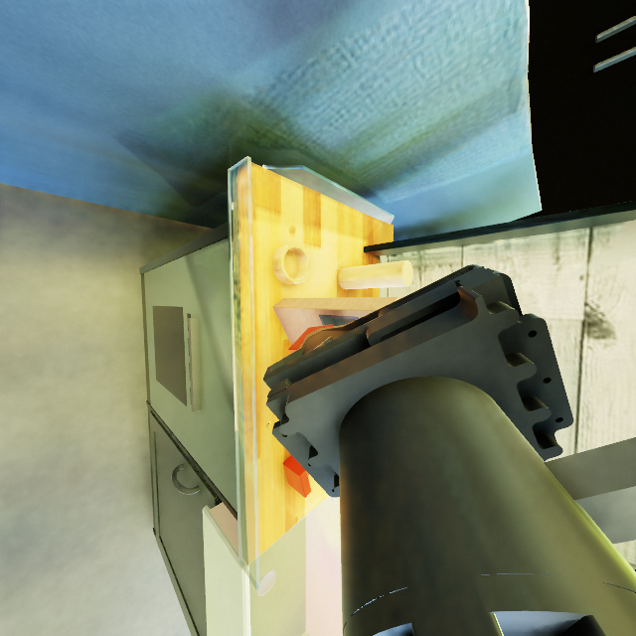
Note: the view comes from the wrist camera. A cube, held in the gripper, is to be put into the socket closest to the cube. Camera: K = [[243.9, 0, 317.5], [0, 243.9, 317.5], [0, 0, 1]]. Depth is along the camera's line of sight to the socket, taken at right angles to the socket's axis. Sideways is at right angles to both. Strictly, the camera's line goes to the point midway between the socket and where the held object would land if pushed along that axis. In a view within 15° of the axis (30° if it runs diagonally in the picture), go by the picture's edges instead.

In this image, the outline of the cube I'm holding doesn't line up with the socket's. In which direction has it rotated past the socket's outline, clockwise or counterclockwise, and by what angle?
Counterclockwise, 12°.
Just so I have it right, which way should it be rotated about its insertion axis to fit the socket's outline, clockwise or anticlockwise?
Clockwise
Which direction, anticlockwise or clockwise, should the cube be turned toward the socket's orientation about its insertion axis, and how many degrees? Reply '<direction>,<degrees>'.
clockwise,12
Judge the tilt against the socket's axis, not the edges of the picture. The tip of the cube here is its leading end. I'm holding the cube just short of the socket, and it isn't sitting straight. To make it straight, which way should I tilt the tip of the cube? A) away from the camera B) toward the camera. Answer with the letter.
A
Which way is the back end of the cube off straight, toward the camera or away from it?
Away from the camera, by 3°.
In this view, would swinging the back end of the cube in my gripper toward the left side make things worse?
No
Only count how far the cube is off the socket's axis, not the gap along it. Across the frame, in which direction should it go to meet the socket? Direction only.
right
